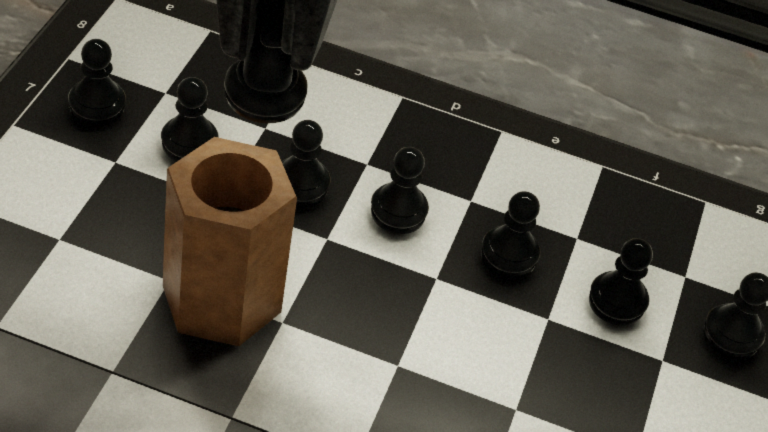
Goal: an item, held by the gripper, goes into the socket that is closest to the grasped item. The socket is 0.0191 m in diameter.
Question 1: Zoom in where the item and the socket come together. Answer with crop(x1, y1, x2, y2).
crop(80, 0, 400, 320)
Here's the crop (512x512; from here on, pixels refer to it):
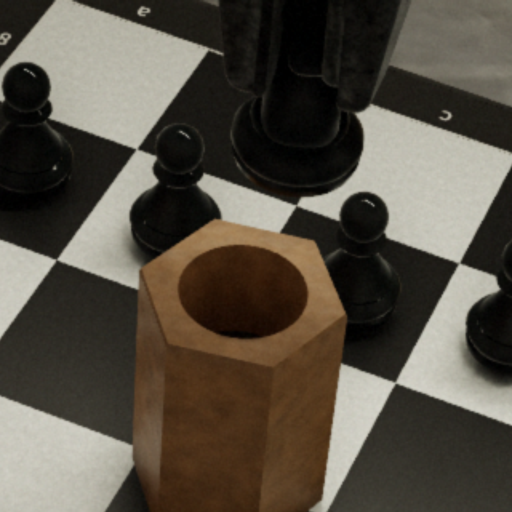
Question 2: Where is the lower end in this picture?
(295, 157)
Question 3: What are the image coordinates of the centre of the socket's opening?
(243, 290)
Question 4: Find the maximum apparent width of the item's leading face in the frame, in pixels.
128
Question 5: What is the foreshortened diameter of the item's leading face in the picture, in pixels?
85
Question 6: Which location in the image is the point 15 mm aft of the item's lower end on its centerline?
(305, 75)
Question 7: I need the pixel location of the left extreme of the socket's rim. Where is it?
(178, 284)
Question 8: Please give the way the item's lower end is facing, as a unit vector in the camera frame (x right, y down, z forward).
[-0.15, 0.68, 0.72]
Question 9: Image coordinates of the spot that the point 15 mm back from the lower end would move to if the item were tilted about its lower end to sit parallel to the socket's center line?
(303, 75)
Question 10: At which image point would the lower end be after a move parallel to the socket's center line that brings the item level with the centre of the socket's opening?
(282, 283)
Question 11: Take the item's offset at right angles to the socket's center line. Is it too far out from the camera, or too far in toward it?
Too far out from the camera, 2.2 mm.
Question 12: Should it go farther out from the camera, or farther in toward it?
Farther in toward the camera, 2.2 mm.
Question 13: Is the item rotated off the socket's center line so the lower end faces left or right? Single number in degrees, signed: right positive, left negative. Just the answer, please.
-0.6
